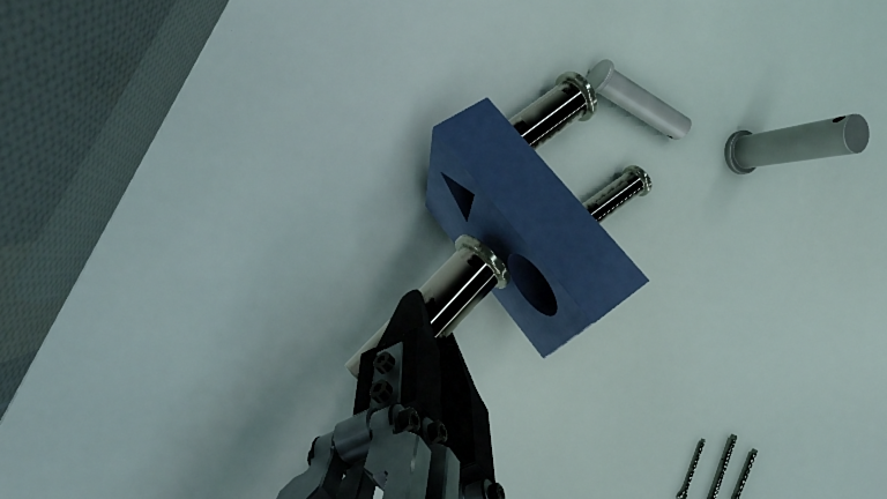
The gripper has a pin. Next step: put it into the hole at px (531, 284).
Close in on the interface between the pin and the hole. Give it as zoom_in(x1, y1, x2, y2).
zoom_in(330, 120, 560, 350)
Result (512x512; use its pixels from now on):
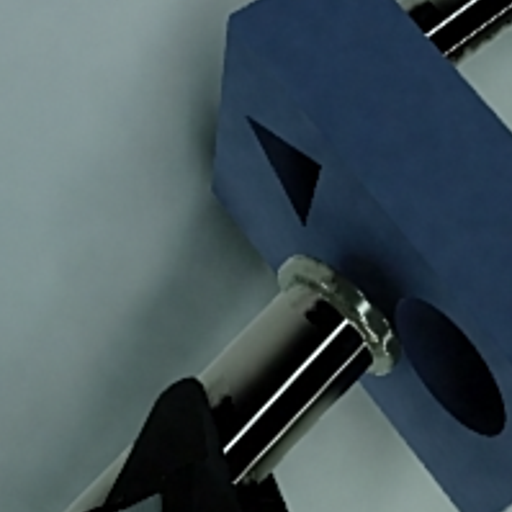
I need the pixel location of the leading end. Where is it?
[346, 307]
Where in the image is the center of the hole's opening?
[447, 367]
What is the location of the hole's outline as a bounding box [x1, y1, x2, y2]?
[394, 296, 505, 436]
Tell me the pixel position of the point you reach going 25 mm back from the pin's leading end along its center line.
[247, 410]
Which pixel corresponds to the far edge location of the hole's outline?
[421, 380]
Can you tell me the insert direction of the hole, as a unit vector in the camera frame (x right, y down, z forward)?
[0.81, -0.52, 0.28]
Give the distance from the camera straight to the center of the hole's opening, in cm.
19.0 cm
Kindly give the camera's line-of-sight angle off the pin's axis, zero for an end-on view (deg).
72.2 deg
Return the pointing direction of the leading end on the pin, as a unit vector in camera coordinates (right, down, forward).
[0.68, -0.68, 0.26]
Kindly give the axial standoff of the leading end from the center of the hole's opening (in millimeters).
5.6 mm
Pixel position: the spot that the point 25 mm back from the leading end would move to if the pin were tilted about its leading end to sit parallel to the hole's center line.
[228, 385]
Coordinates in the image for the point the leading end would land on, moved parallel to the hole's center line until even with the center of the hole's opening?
[372, 290]
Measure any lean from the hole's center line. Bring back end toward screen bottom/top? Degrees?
Toward screen top, 11.9°
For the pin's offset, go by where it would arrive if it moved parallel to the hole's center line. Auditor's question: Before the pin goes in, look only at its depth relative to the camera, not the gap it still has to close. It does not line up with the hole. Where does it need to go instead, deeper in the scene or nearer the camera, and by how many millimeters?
Nearer the camera, 8.2 mm
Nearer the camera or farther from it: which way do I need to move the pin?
Nearer the camera.
